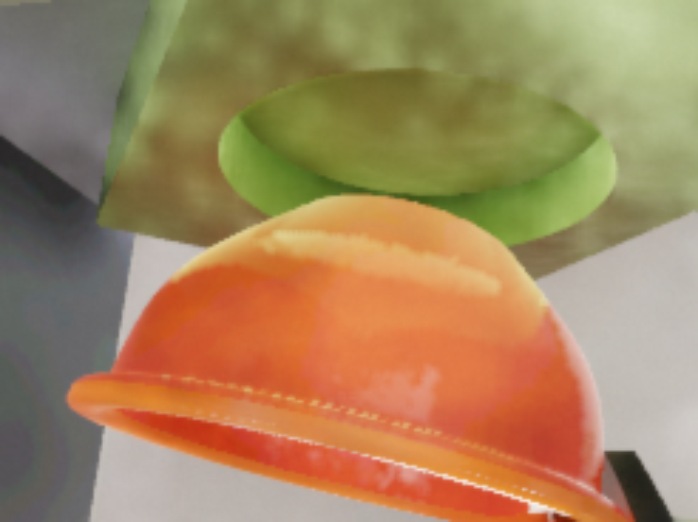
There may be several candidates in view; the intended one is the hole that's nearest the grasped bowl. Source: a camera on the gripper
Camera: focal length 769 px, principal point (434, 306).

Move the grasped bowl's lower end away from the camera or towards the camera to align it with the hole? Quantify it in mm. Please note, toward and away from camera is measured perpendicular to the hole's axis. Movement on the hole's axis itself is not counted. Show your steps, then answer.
Leading end at (407, 248), hole at (418, 182)
Gap along the axis ≈ 8.8 mm
Pushed straight in, it lands at (409, 211)
Its miss has a component of 29.5 px away from the camera
Scale that way ≈ 1.96 px/mm
Offset = 29.5 / 1.96 = 15.1 mm
=> Towards, 15.1 mm
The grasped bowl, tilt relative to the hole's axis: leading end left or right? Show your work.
Leading end at (407, 248)
50 mm back along its center line: (350, 470)
If it were straight, that would be at (396, 477)
The difference has a component of 46.3 px left
At about 4.94 px/mm, that's 46.3 / 4.94 = 9.4 mm
Its back end leans asin(9.4 / 50) = 11° that way, so its leading end points right
=> Right
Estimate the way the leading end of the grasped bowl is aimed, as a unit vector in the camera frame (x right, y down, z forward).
[0.22, -0.92, 0.32]
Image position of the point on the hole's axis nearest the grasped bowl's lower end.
(416, 221)
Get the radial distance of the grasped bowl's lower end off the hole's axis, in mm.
15.1 mm
